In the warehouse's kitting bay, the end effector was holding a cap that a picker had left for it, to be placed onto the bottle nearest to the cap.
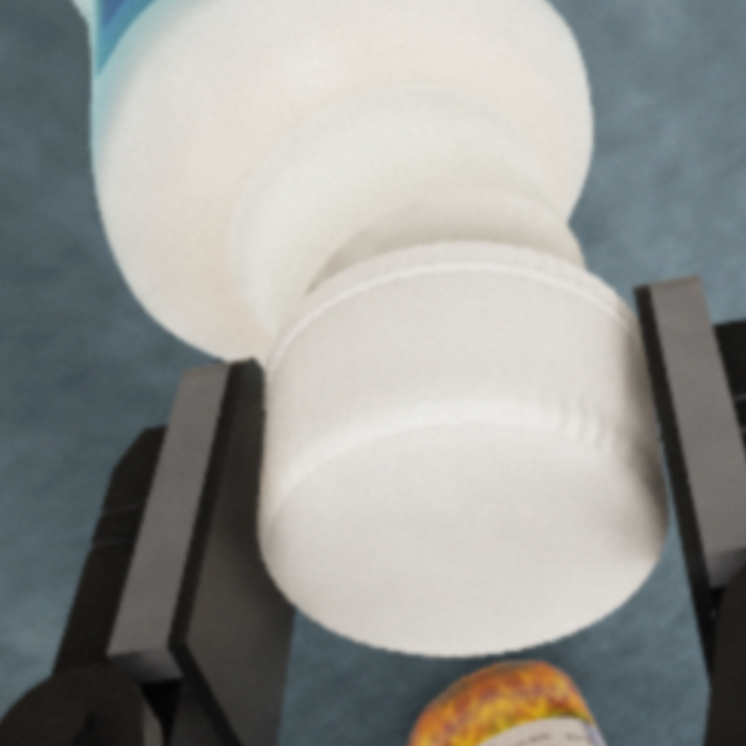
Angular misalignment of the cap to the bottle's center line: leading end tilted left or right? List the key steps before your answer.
Leading end at (459, 381)
20 mm back along its center line: (466, 542)
If it were straight, that would be at (532, 516)
The difference has a component of 71.0 px left
At about 10.77 px/mm, that's 71.0 / 10.77 = 6.6 mm
Its tail end leans asin(6.6 / 20) = 19° that way, so its leading end points right
=> Right
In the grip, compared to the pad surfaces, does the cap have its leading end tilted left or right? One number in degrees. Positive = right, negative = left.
0
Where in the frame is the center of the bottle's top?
(444, 321)
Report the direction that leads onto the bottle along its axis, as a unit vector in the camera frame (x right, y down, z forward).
[-0.38, -0.54, 0.75]
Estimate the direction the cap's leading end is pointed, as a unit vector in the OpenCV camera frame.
[-0.07, -0.66, 0.75]
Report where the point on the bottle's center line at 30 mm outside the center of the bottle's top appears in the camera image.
(550, 513)
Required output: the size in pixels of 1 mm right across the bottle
9.1
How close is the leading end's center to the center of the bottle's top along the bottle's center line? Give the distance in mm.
9.9 mm
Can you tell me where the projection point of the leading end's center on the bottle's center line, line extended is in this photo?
(475, 378)
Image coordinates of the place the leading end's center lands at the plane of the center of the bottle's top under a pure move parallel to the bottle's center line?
(429, 324)
